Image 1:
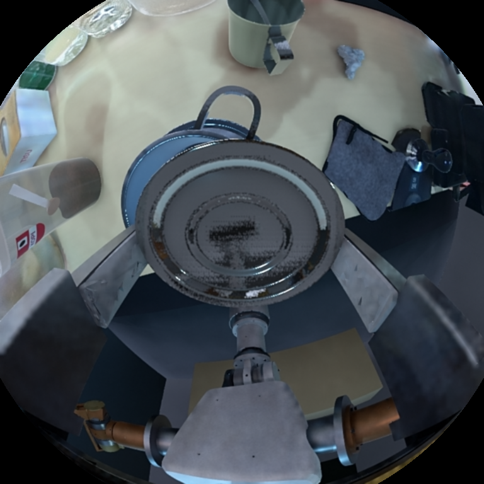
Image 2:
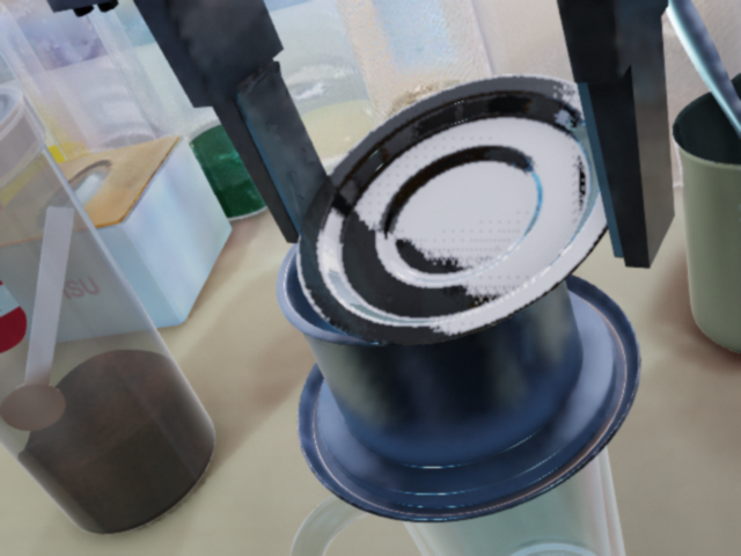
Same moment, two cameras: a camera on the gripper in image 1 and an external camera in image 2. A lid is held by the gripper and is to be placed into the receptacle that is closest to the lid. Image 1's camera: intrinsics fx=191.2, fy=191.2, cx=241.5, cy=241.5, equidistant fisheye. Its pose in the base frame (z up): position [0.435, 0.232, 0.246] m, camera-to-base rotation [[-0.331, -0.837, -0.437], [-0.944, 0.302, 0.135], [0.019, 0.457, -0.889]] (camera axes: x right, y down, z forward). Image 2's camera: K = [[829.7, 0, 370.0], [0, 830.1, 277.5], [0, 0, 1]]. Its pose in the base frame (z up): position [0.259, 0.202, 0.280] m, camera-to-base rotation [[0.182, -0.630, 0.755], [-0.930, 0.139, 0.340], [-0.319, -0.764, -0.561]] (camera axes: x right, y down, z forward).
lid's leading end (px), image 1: (239, 239)
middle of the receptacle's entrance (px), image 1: (191, 214)
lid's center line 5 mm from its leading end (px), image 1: (239, 248)
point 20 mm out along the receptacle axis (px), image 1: (178, 235)
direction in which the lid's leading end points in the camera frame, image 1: [0.01, -0.65, 0.76]
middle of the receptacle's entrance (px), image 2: (411, 242)
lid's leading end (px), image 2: (462, 218)
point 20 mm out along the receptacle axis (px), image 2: (385, 173)
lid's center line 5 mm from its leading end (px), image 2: (453, 203)
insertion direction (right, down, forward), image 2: [0.32, 0.76, 0.56]
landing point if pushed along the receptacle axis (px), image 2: (476, 262)
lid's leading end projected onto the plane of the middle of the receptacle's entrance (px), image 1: (239, 226)
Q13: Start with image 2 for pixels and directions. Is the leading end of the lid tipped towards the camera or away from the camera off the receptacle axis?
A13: away
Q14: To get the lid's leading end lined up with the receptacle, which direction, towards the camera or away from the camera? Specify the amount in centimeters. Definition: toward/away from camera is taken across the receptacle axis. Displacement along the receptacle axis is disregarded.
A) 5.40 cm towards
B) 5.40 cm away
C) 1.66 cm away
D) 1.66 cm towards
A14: C
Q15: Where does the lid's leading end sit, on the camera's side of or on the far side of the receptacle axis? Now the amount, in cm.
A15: camera's side, 1.66 cm
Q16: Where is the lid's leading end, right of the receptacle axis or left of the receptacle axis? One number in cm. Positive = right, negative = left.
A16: 1.28
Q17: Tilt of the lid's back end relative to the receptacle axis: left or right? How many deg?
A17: left, 9°
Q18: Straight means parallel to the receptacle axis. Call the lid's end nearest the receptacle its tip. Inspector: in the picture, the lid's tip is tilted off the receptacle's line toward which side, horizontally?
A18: Right
